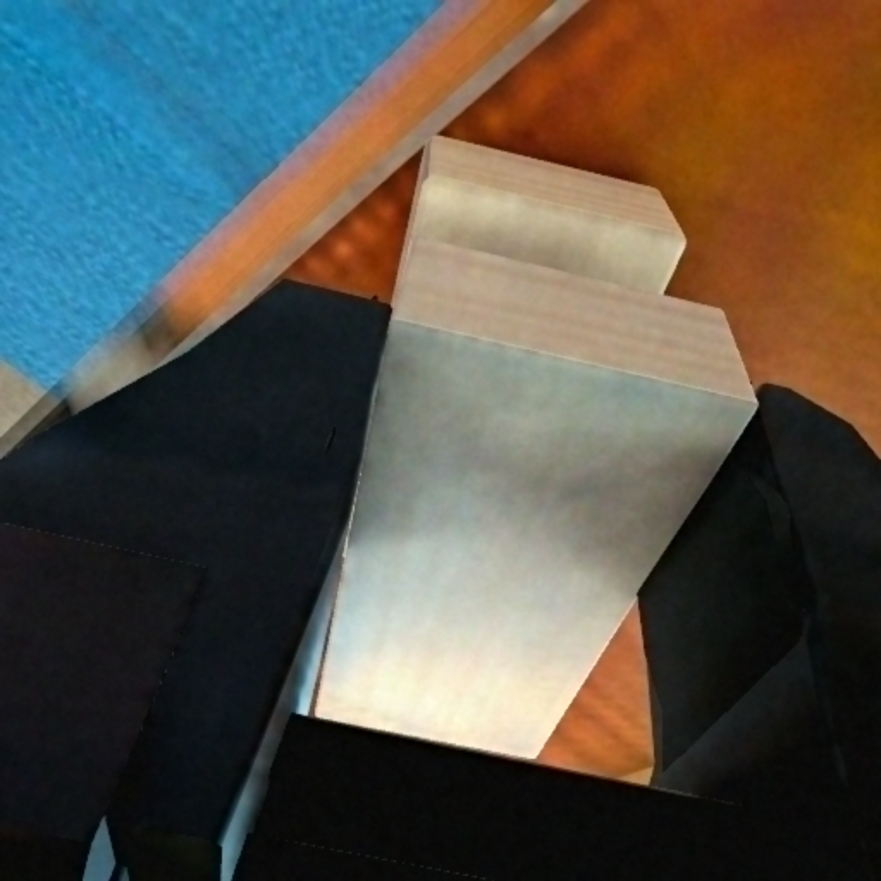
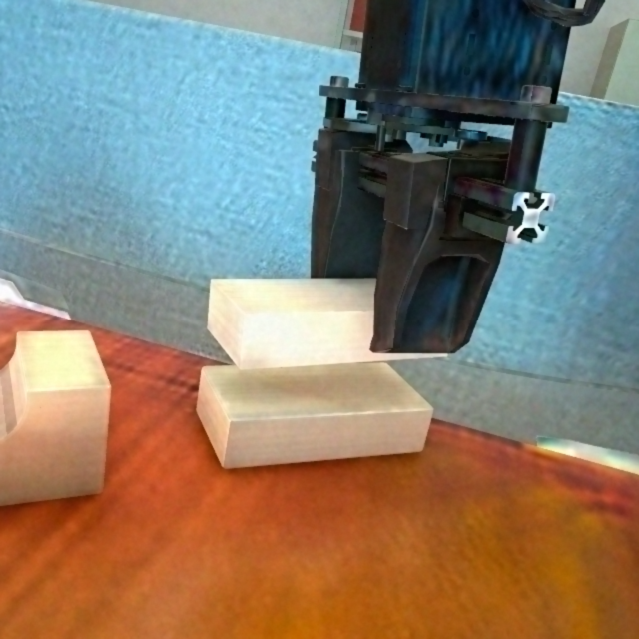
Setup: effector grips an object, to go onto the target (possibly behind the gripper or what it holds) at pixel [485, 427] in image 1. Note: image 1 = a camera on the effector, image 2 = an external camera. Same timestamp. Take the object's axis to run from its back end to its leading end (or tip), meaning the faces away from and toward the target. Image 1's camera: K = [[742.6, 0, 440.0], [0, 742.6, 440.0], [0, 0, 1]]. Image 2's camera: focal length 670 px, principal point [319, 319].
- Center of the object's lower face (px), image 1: [488, 499]
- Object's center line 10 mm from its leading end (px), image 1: [484, 565]
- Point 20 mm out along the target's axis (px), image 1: [491, 539]
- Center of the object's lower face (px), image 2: [327, 343]
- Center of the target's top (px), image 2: [318, 387]
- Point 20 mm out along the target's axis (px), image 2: [332, 322]
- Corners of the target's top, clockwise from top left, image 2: [199, 364], [386, 361], [437, 409], [229, 421]
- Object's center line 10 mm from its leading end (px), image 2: [332, 308]
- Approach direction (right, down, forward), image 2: [-0.18, 0.92, 0.35]
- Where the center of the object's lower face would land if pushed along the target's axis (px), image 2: [319, 387]
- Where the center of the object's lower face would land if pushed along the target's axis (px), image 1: [485, 427]

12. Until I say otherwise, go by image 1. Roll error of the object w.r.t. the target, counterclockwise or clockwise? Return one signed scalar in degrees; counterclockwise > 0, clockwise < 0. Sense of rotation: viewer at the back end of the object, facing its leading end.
1

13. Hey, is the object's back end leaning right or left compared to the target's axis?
Left

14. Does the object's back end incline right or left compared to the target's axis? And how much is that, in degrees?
Left, 4 degrees

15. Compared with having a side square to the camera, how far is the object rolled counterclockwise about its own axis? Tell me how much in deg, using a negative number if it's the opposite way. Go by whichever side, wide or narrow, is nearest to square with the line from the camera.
-12

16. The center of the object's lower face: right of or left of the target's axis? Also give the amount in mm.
Left, 0.1 mm

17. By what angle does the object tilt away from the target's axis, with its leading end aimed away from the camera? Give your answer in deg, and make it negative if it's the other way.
-1
